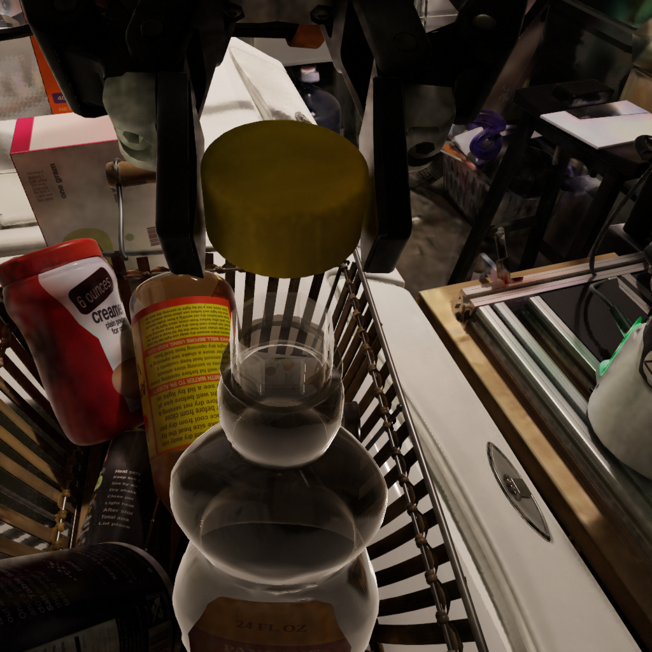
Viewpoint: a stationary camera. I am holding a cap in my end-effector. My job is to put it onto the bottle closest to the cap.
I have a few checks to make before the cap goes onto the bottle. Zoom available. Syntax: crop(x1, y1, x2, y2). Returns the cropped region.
crop(90, 30, 460, 400)
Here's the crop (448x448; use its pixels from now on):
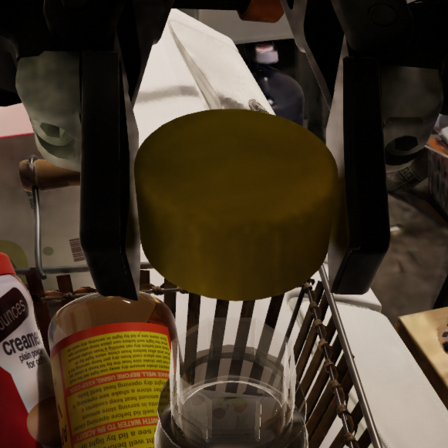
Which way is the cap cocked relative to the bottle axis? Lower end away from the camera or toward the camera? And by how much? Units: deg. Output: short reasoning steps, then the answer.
If it were straight, the cap would be seen about 56° from end-on
It's seen about 50° from end-on
Its rear end leans 56 - 50 = 6° toward the camera, so its lower end points away from the camera
So: away, 6 degrees
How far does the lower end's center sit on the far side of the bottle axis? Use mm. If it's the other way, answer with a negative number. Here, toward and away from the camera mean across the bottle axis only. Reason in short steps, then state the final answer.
Lower end at (235, 235), bottle at (233, 357)
Gap along the axis ≈ 32.8 mm
Pushed straight on, it lands at (235, 362)
Its miss has a component of 5.0 px toward the camera
Scale that way ≈ 3.2 px/mm
Offset = 5.0 / 3.2 = 1.6 mm
So: -1.6
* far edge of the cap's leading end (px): (235, 179)
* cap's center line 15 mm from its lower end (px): (237, 165)
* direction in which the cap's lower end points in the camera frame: [-0.07, 0.64, 0.76]
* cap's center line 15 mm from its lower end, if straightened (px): (235, 160)
